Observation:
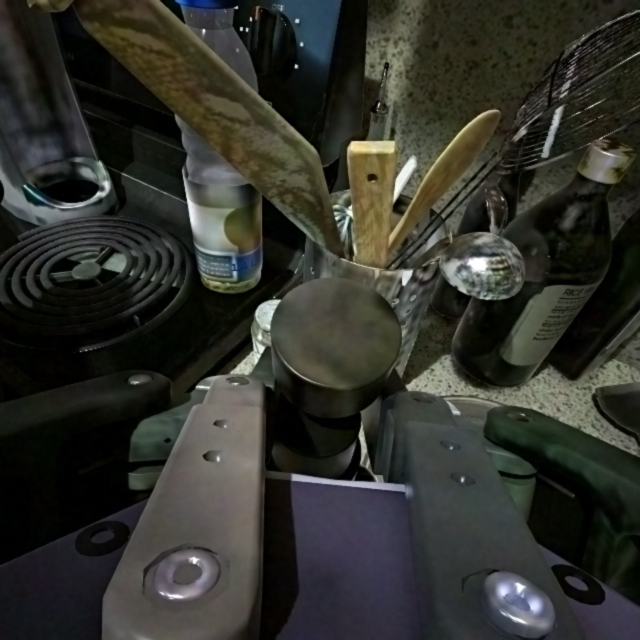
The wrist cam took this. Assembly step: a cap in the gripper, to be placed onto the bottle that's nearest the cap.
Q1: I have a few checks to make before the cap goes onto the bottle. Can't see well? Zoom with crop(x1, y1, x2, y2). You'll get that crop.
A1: crop(200, 260, 440, 500)
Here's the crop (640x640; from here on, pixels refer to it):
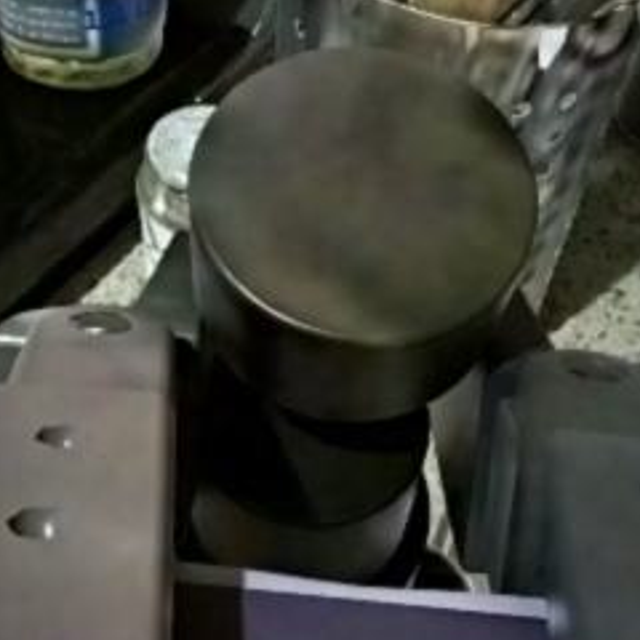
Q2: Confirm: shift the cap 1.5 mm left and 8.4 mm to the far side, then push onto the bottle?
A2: Not yet. That move goes the wrong way. Swing the cap's tail end 11° to the far side, pivoting on its bottom. Shift the cap 1.5 mm left and 8.4 mm to the near side. Then slide it straight on.
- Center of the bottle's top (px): (311, 411)
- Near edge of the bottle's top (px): (293, 526)
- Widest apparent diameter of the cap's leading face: 300 px
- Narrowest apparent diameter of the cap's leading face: 267 px
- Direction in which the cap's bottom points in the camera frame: [-0.06, 0.55, 0.83]
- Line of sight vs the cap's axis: 27°
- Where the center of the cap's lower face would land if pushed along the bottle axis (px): (335, 346)
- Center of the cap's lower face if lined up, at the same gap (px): (320, 348)
